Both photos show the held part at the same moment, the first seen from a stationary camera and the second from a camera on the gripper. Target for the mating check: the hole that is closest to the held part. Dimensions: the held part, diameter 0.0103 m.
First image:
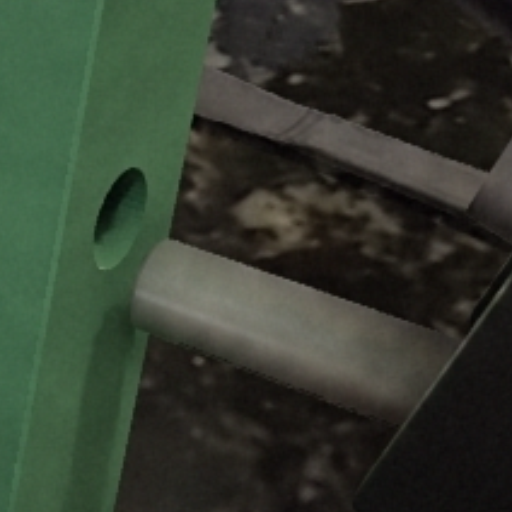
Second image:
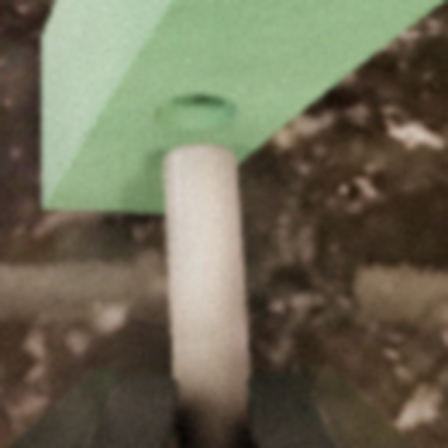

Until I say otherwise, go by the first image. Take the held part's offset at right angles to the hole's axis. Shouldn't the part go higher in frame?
Yes

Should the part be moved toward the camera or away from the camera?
toward the camera

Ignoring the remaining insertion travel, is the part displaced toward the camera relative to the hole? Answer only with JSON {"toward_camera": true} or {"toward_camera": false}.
{"toward_camera": false}
